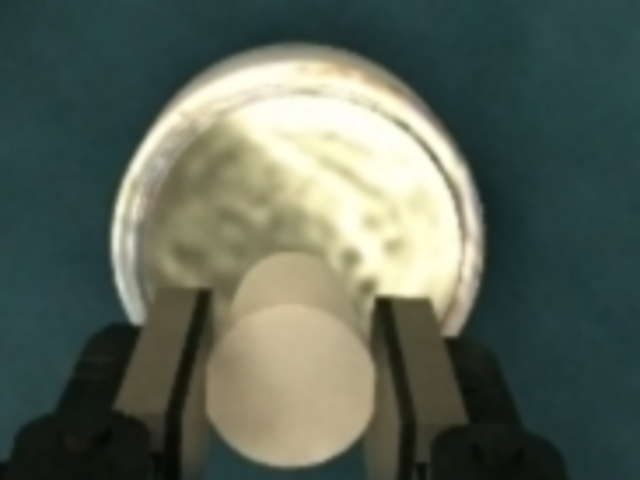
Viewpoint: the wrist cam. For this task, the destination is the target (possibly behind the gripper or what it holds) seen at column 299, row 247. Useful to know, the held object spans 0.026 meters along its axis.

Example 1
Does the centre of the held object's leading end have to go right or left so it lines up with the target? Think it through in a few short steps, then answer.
Leading end at [292, 302], target at [299, 247]
Gap along the axis ≈ 32.0 mm
Pushed straight on, it lands at [290, 246]
Its miss has a component of 9.3 px left
Scale that way ≈ 6.19 px/mm
Offset = 9.3 / 6.19 = 1.5 mm
=> Right

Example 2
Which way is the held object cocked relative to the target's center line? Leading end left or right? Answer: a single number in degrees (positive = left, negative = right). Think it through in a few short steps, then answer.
Leading end at [292, 302]
20 mm back along its center line: [291, 367]
If it were straight, that would be at [294, 348]
The difference has a component of 3.4 px left
At about 8.19 px/mm, that's 3.4 / 8.19 = 0.4 mm
Its rear end leans asin(0.4 / 20) = 1° that way, so its leading end points right
=> -1

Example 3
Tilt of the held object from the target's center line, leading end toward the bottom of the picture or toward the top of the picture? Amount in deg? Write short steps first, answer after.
Leading end at [292, 302]
20 mm back along its center line: [291, 367]
If it were straight, that would be at [294, 348]
The difference has a component of 19.2 px toward the bottom of the picture
At about 7.87 px/mm, that's 19.2 / 7.87 = 2.4 mm
Its rear end leans asin(2.4 / 20) = 7° that way, so its leading end points toward the top of the picture
=> Up, 7°
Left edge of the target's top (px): [129, 248]
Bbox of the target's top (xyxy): [131, 80, 466, 406]
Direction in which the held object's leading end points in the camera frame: [-0.02, -0.28, 0.96]
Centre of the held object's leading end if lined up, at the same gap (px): [303, 303]
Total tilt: 7°
